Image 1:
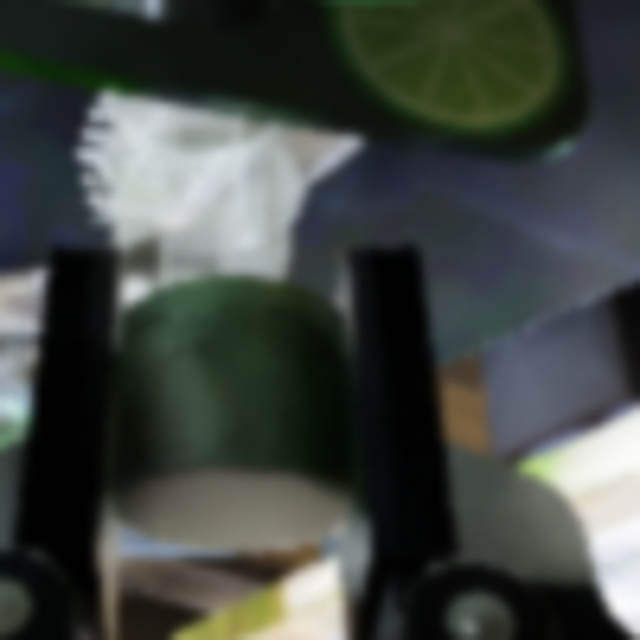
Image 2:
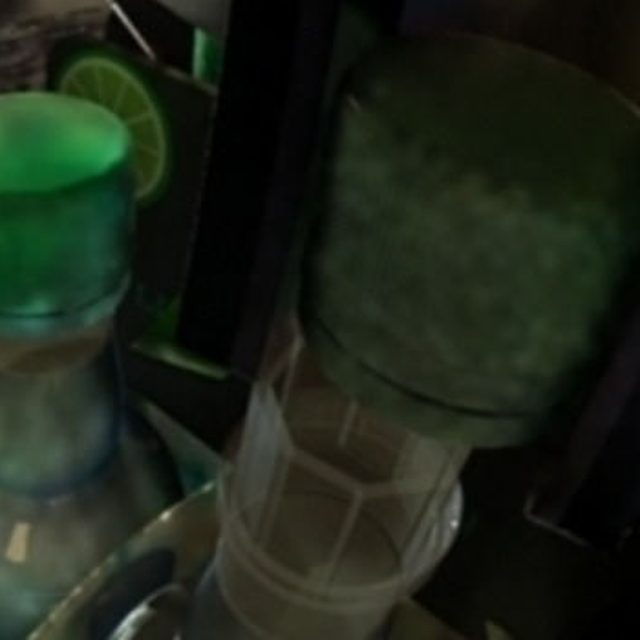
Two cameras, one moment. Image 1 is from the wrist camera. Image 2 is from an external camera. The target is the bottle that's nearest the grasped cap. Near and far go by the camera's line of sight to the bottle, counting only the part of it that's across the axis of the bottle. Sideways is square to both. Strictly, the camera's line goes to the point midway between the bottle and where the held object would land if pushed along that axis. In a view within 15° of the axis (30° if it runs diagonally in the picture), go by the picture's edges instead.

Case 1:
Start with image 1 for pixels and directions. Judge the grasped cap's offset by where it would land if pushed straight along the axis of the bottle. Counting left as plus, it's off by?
-4 mm
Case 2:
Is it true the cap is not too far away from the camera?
Yes
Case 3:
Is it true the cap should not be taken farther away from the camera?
No
